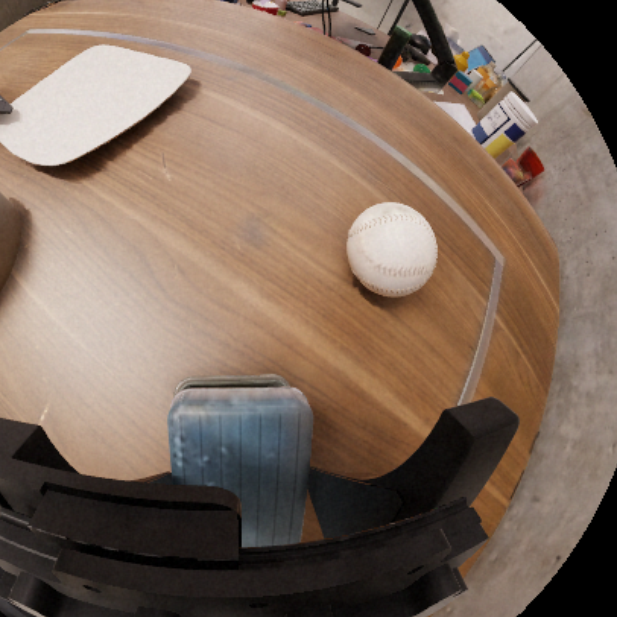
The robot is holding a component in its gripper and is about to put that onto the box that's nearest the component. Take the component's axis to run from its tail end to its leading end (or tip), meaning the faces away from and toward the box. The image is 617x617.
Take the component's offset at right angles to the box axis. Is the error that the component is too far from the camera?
Yes
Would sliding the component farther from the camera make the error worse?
Yes
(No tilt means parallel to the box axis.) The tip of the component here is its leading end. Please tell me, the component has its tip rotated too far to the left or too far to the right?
Too far to the right.
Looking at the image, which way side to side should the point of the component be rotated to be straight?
Left
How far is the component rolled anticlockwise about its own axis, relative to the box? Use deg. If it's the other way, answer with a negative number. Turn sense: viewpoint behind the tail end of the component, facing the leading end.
0
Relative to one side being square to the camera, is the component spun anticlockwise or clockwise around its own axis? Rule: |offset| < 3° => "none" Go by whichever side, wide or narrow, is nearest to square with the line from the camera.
none
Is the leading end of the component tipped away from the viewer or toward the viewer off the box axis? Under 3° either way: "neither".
Toward
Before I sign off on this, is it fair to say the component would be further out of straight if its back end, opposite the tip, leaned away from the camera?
Yes
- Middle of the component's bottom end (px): (239, 480)
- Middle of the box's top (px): (236, 466)
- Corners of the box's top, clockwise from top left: (176, 381), (290, 378), (289, 532), (184, 539)
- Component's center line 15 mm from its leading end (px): (240, 493)
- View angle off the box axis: 20°
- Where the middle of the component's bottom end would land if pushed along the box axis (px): (237, 472)
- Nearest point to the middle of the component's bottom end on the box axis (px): (238, 474)
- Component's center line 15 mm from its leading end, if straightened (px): (243, 489)
